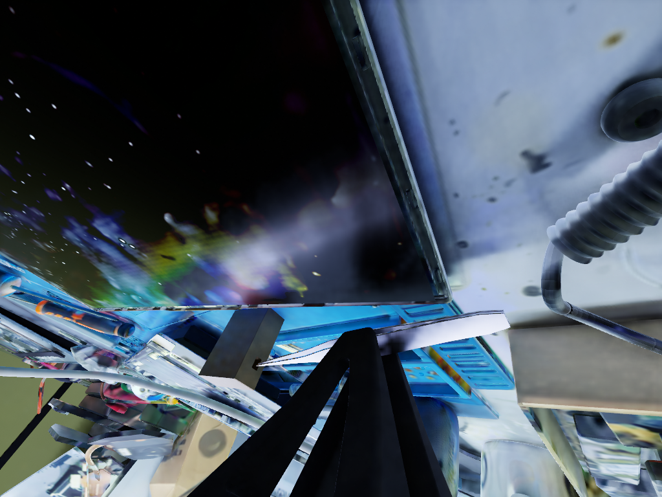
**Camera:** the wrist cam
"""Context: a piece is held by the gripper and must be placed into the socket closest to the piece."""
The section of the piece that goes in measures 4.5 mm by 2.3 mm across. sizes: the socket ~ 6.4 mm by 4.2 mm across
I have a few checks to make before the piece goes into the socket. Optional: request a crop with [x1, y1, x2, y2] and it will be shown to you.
[220, 320, 320, 420]
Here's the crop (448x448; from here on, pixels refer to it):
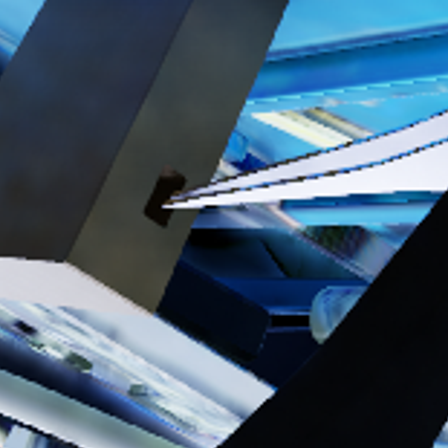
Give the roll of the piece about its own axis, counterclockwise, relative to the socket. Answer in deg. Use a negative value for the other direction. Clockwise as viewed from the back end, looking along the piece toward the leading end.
-21
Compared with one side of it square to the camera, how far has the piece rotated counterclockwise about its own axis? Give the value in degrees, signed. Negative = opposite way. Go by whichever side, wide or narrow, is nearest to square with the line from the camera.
36
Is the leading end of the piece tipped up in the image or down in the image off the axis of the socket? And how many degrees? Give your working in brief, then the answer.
Leading end at (170, 200)
30 mm back along its center line: (344, 167)
If it were straight, that would be at (351, 208)
The difference has a component of 40.6 px up in the image
At about 9.99 px/mm, that's 40.6 / 9.99 = 4.1 mm
Its back end leans asin(4.1 / 30) = 8° that way, so its leading end points down in the image
=> 8 deg down
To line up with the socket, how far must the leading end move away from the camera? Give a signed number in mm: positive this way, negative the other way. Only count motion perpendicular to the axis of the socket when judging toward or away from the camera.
2.2
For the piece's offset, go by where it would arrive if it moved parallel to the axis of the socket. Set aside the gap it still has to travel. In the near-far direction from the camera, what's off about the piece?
It's too near the camera.
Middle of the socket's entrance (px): (165, 196)
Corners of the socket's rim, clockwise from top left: (165, 163), (187, 179), (165, 229), (142, 213)
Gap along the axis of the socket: 3.6 mm
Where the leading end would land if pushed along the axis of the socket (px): (150, 199)
